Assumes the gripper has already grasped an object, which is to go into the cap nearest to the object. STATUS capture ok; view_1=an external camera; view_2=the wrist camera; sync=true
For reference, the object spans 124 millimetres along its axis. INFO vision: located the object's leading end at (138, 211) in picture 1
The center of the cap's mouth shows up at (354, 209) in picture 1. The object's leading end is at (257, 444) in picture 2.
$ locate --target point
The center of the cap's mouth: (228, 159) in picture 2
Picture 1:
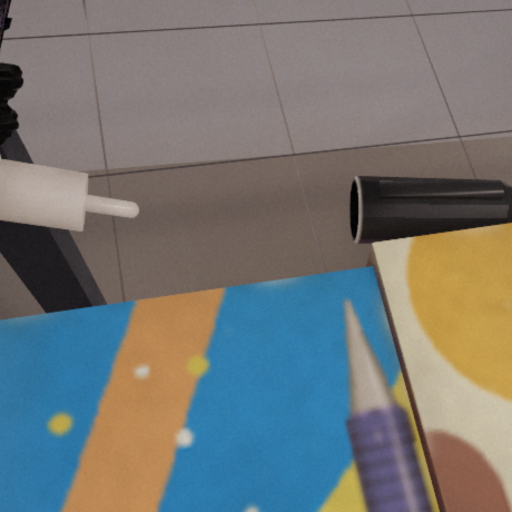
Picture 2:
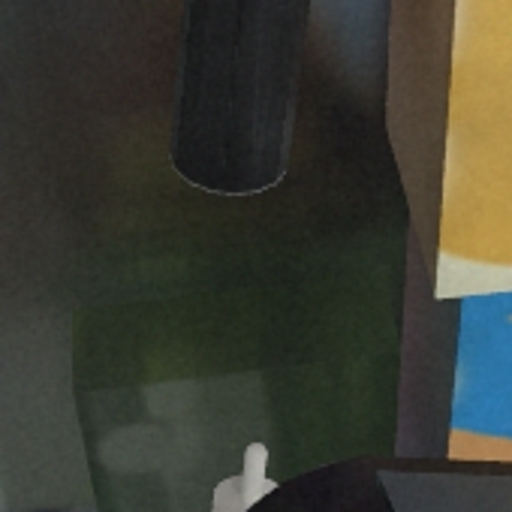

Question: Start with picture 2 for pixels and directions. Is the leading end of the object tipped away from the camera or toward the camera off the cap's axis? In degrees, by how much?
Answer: Away, 14°
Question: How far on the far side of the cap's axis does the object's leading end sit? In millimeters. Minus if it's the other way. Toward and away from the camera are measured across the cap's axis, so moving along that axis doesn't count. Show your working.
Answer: Picture 2: leading end at (257, 444), cap at (228, 159)
Picture 1: leading end at (138, 211), cap at (354, 209)
Let g be the gap along the axis, d the offset away from picture 2's camera, and s the offset to the right in picture 2
s ≈ 6.2 mm
In picture 2 it looks 27.4 mm out along the axis: 0.78 g - 0.62 d + 0.02 s = 27.4
In picture 1 it looks 28.6 mm out along the axis: 0.99 g + 0.11 d - 0.1 s = 28.6
Solving: g = 30.2 mm, d = -6.0 mm
=> -6.0
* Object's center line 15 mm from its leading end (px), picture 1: (10, 191)
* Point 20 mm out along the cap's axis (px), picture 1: (221, 208)
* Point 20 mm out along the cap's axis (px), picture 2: (209, 321)
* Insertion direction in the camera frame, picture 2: [0.06, -0.72, -0.69]
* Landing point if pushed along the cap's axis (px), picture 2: (295, 212)
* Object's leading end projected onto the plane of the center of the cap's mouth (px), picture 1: (363, 212)
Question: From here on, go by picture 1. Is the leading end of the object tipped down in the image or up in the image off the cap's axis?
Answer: Down
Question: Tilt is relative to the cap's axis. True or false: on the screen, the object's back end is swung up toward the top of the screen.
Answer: True
